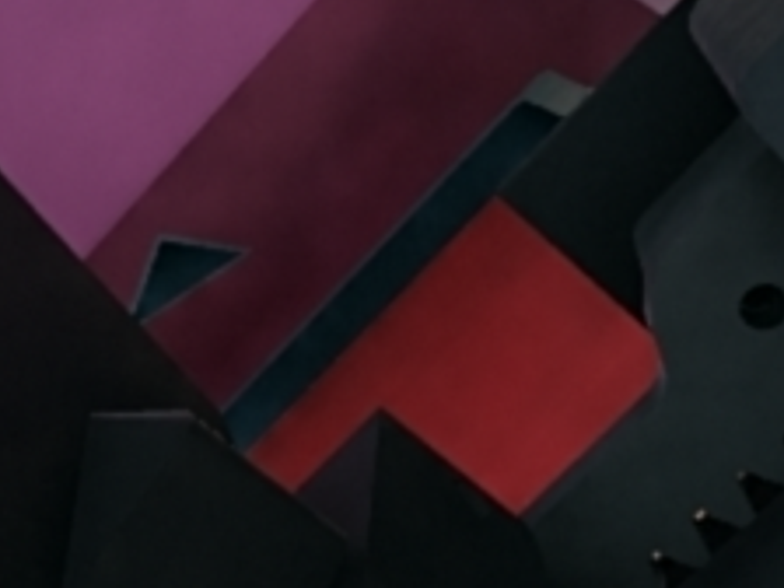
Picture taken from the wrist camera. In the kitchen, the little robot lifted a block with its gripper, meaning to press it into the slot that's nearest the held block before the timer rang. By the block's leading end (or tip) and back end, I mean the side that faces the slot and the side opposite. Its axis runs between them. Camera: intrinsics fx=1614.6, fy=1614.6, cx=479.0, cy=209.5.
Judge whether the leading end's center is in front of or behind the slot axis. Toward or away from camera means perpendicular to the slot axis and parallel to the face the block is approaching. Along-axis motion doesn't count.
Behind

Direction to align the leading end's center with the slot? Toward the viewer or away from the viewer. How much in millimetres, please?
Toward, 12 mm

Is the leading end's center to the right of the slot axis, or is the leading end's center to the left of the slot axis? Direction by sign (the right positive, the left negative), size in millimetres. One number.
0

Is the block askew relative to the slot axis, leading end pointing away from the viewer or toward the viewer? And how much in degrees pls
Toward, 1°

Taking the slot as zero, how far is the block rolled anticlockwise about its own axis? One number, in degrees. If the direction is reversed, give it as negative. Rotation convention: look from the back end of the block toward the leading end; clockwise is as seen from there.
-1

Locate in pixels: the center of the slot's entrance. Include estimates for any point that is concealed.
[369, 299]

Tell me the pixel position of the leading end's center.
[395, 327]

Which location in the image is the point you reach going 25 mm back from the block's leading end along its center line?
[521, 484]

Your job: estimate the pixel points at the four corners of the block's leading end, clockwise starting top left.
[542, 142], [588, 161], [267, 488], [203, 494]

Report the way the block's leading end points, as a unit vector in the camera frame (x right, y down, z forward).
[-0.61, -0.70, 0.37]

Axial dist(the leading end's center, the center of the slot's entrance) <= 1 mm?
Yes

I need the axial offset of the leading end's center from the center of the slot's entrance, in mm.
0 mm

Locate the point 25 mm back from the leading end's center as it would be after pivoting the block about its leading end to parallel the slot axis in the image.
[519, 484]

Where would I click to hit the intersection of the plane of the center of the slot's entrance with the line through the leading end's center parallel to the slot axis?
[393, 325]

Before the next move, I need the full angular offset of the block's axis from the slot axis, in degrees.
1°
